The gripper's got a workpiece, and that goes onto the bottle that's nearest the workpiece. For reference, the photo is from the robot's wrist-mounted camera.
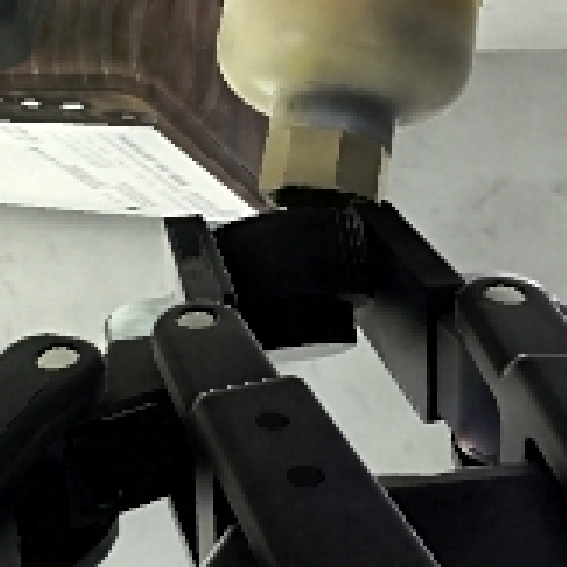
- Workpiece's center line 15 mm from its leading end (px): (294, 319)
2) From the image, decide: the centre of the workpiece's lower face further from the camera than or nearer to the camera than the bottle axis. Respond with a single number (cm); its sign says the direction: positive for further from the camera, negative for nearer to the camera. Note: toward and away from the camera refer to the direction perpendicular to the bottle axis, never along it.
-0.63
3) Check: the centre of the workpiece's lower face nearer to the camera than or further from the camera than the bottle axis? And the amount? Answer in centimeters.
Nearer, 0.63 cm
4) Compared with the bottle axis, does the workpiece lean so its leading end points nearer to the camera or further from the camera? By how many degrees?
Further, 0.8°
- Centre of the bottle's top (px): (320, 202)
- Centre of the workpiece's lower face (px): (279, 231)
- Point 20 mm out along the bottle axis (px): (304, 314)
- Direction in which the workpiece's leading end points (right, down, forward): [-0.10, -0.93, 0.36]
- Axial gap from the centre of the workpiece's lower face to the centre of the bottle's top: 0.80 cm
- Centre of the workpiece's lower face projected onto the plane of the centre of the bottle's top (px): (286, 187)
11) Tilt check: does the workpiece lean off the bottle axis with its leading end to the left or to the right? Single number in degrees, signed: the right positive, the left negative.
-17.6
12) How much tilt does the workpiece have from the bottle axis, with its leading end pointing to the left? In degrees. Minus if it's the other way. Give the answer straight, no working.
17.6
